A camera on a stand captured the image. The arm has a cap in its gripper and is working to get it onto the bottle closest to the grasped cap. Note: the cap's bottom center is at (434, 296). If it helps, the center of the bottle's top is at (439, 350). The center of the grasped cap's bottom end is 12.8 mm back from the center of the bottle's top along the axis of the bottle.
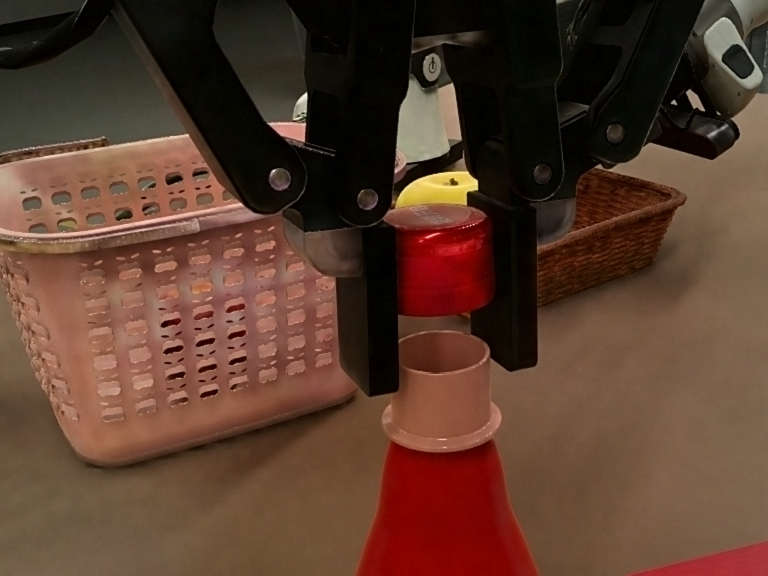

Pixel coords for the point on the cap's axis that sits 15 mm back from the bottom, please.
(430, 233)
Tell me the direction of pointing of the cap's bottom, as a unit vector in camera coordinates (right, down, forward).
[0.07, 0.95, 0.31]
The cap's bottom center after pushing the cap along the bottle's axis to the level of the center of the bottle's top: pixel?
(435, 347)
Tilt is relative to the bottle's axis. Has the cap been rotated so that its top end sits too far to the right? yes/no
no
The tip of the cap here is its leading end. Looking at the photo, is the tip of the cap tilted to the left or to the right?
To the right.
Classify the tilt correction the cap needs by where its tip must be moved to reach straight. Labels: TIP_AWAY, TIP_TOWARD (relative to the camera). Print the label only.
TIP_AWAY
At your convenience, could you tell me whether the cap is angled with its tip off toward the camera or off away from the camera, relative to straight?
Toward
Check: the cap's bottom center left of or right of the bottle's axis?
Left
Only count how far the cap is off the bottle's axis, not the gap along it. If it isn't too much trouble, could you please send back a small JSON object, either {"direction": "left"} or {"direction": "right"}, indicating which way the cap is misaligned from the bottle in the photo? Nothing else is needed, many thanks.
{"direction": "left"}
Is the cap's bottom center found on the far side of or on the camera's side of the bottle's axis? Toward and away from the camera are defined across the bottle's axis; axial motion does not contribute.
Far side
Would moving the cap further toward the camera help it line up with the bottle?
Yes
